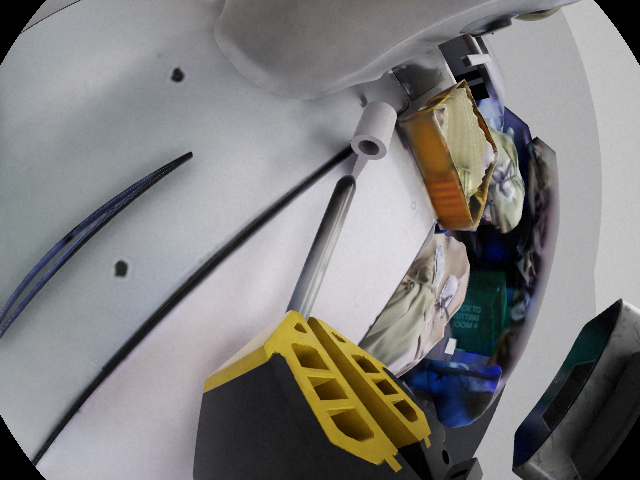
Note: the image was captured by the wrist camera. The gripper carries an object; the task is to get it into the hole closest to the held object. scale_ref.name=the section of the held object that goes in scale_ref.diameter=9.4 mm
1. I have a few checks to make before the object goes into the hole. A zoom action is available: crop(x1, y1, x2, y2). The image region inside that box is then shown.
crop(290, 120, 430, 260)
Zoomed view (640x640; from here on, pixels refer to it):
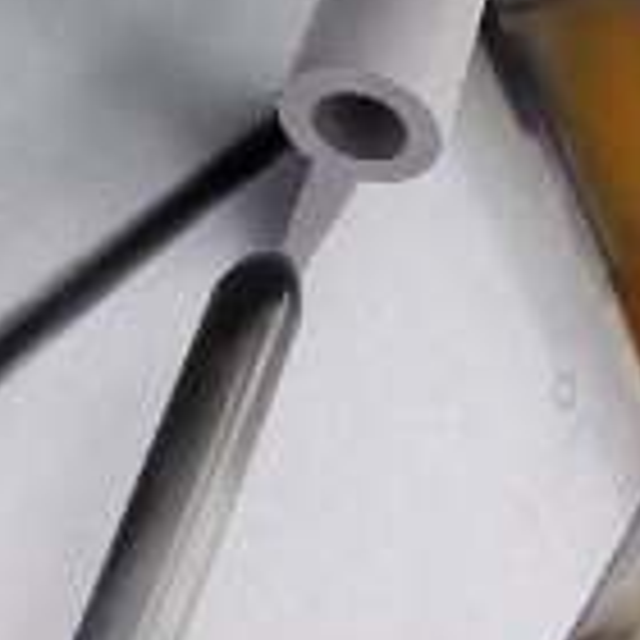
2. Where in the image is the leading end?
(272, 264)
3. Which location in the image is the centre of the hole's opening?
(359, 127)
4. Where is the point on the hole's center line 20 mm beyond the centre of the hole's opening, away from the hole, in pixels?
(312, 263)
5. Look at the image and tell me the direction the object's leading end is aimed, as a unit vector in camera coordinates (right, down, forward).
[0.35, -0.90, 0.26]
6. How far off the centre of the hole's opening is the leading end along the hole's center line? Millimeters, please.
24 mm
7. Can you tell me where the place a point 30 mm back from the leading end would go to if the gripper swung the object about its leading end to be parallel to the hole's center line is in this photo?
(173, 528)
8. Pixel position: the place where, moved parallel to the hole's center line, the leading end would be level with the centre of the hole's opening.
(335, 95)
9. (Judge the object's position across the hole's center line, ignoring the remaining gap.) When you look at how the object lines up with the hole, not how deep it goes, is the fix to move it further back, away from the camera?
Yes
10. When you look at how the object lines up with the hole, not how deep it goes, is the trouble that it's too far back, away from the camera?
No
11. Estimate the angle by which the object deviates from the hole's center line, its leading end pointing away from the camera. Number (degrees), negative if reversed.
-1
